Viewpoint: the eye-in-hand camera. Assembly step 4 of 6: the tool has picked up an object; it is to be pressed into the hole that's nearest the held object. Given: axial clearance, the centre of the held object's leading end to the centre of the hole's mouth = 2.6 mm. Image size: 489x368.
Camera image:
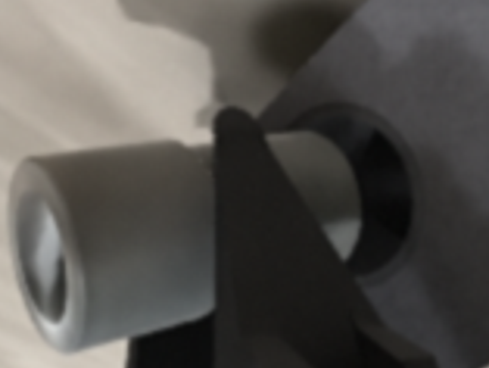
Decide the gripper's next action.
Swing the object's back end 11 degrees toward the camera, pivoting on its leading end. Move the object 3.4 mm toward the camera. Then guide it straight in.

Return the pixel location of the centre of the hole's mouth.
(340, 197)

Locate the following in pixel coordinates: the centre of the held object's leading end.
(311, 201)

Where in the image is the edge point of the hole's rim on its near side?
(410, 179)

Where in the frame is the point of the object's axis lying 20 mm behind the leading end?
(197, 224)

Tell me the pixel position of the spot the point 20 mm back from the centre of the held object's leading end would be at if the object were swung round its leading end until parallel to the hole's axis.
(216, 225)

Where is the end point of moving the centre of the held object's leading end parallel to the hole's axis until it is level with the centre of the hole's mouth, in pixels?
(321, 198)
